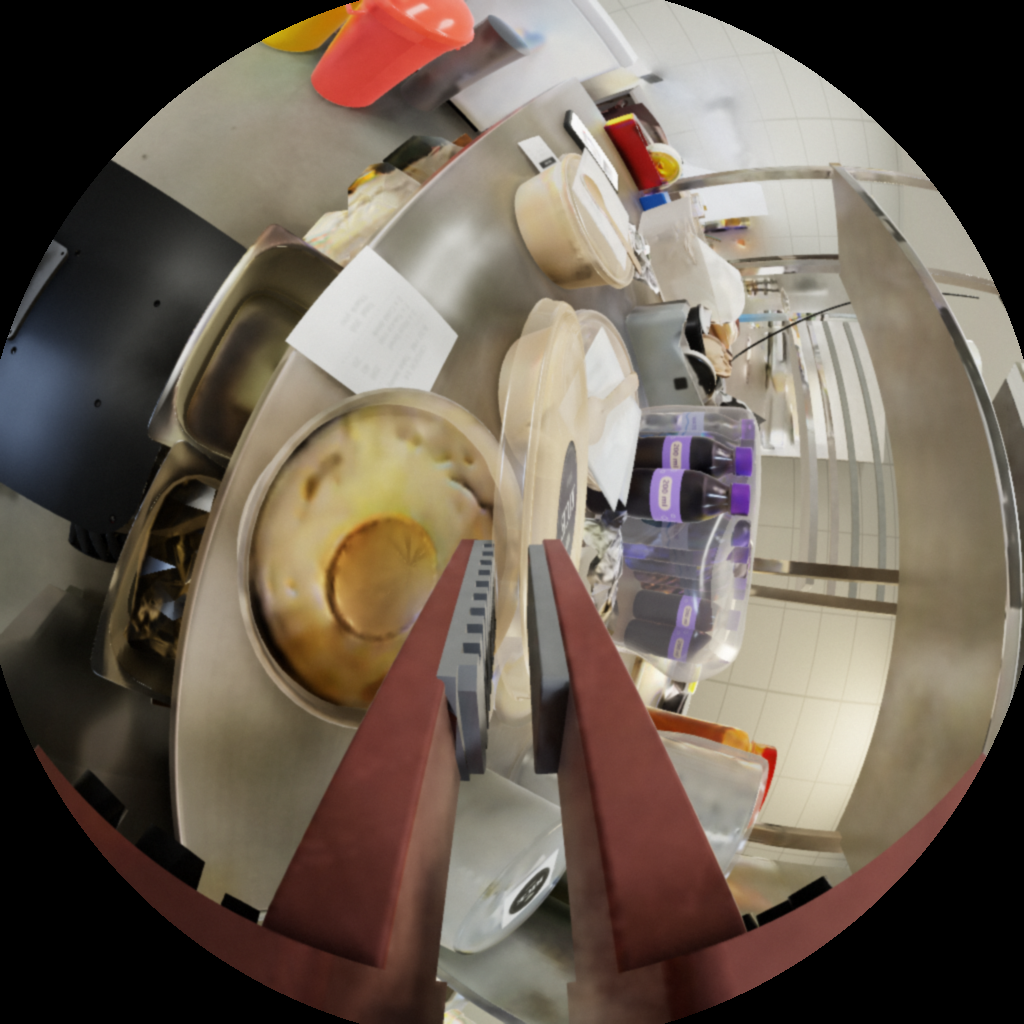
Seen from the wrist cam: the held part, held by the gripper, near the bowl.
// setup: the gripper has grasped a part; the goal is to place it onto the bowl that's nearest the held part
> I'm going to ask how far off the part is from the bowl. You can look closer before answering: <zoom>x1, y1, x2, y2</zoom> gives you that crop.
<zoom>40, 190, 670, 820</zoom>
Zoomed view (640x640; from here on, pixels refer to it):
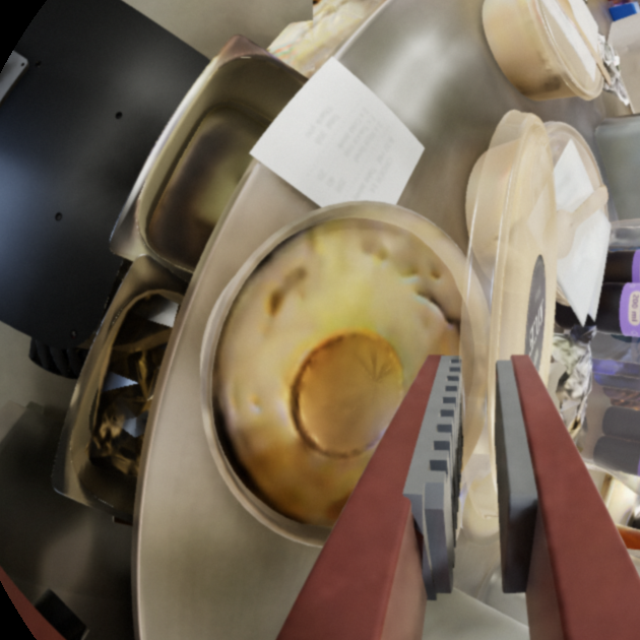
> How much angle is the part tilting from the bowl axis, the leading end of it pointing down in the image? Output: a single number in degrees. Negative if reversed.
3
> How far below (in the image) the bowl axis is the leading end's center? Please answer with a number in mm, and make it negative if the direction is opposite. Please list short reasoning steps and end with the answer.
Leading end at (523,316), bowl at (387,386)
Gap along the axis ≈ 40.9 mm
Pushed straight on, it lands at (445,311)
Its miss has a component of 84.1 px up in the image
Scale that way ≈ 2.38 px/mm
Offset = 84.1 / 2.38 = 35.3 mm
Answer: -35.3
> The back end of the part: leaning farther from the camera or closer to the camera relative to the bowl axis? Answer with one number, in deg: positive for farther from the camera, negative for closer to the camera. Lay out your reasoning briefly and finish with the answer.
If it were straight, the part would be seen about 58° from end-on
It's seen about 81° from end-on
Its back end leans 81 - 58 = 23° farther from the camera, so its leading end points closer to the camera
Answer: 23
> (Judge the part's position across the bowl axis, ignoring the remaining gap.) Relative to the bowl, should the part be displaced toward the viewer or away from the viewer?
Toward the viewer
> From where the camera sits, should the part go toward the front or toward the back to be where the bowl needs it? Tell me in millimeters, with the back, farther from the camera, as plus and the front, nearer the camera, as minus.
-26.4 mm
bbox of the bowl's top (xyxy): [201, 200, 495, 549]
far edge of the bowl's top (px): (493,391)
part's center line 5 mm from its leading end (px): (536,317)
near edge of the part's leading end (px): (467,251)
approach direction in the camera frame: [-0.78, -0.07, 0.62]
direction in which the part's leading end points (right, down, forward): [-0.96, -0.08, 0.27]
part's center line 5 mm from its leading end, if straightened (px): (535,316)
